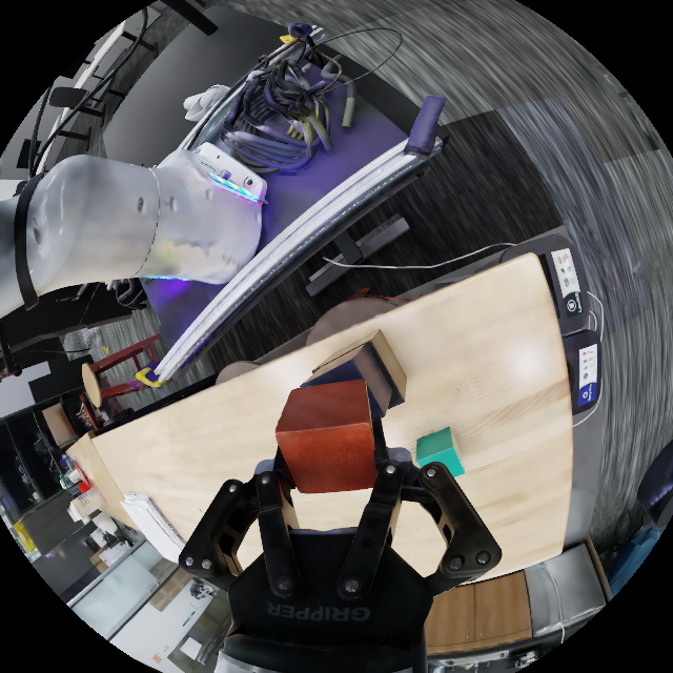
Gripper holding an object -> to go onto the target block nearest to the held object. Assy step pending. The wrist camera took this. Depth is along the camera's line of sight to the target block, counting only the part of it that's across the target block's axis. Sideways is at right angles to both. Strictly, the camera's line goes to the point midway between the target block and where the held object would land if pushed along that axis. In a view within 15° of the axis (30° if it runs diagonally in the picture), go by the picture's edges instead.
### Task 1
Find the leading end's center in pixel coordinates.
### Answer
[334, 414]
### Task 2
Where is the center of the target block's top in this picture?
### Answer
[341, 401]
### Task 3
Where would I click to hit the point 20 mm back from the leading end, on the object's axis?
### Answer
[333, 432]
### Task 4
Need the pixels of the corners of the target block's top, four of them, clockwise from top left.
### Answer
[298, 386], [352, 359], [385, 417], [330, 437]
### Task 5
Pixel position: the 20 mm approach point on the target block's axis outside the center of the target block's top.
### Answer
[332, 414]
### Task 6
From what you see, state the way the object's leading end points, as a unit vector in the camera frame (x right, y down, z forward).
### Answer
[0.04, -0.29, 0.95]
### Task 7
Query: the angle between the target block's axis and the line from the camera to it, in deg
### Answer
30
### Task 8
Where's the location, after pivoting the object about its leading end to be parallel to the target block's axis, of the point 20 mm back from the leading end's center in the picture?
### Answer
[325, 428]
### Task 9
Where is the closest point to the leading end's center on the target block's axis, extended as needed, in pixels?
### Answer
[335, 410]
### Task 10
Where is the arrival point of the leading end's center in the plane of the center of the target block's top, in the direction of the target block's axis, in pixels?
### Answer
[340, 405]
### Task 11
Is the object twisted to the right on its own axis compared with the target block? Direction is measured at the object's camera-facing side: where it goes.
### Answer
Yes
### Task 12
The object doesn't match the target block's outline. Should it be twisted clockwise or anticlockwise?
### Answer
anticlockwise
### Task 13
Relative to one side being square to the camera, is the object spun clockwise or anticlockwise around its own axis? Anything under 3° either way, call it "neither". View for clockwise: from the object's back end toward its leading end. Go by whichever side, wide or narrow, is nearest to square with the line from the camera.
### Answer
Anticlockwise
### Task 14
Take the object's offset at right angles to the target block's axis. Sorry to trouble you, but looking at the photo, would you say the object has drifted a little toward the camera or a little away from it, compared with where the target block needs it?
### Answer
away
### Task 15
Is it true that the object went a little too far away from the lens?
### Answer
Yes
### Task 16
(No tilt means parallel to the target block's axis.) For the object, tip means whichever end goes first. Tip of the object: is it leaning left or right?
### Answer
Left.
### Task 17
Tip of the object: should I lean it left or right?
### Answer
Right.
